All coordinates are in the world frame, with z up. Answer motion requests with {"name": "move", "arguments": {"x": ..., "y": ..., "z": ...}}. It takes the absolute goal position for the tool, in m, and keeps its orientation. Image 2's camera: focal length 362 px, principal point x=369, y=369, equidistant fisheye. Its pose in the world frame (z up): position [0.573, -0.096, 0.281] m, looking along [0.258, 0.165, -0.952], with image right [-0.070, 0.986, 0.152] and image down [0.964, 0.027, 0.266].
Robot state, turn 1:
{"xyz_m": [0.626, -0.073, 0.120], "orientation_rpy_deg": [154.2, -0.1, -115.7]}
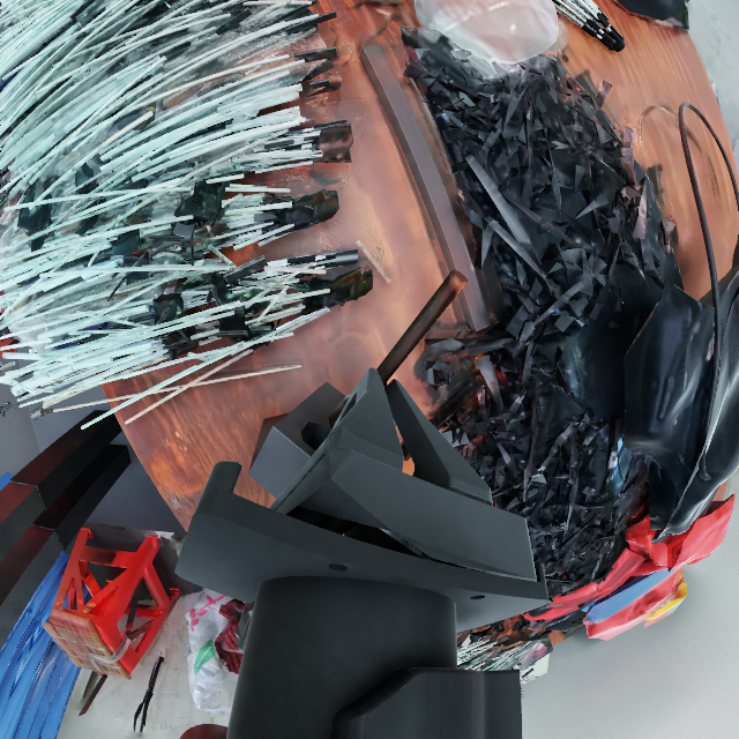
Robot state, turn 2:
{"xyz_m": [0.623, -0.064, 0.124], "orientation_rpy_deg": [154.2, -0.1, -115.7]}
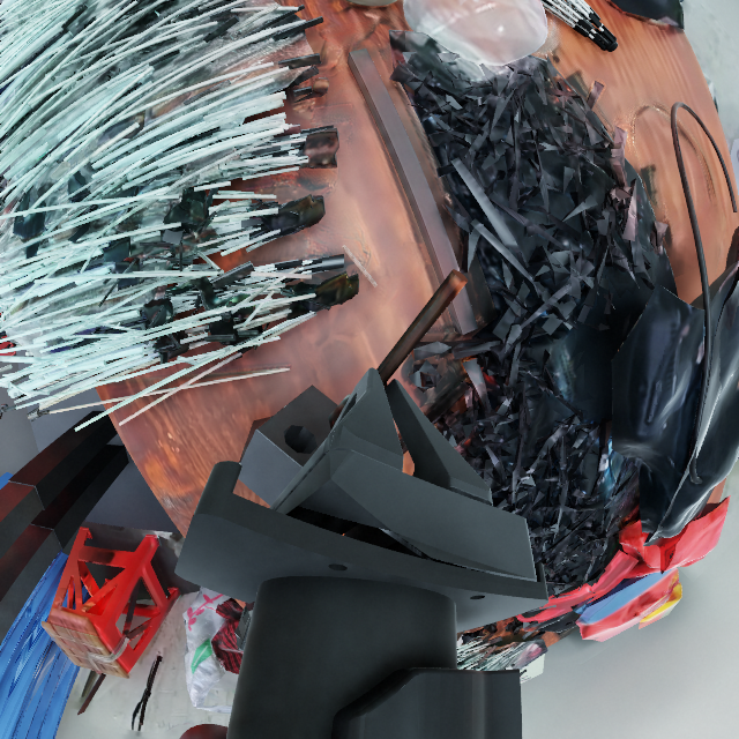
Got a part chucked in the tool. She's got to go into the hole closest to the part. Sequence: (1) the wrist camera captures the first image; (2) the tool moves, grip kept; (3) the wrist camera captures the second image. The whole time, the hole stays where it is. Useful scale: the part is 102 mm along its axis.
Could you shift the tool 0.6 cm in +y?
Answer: {"name": "move", "arguments": {"x": 0.623, "y": -0.058, "z": 0.124}}
